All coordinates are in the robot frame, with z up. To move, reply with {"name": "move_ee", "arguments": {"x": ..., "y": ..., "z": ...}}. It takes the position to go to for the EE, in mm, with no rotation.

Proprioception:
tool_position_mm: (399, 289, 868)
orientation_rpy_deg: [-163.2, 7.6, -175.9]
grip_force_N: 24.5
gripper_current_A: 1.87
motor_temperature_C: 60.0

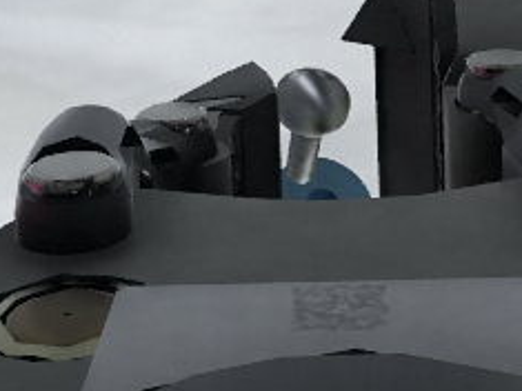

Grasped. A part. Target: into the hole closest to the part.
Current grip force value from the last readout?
24.5 N
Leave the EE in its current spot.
{"name": "move_ee", "arguments": {"x": 399, "y": 289, "z": 868}}
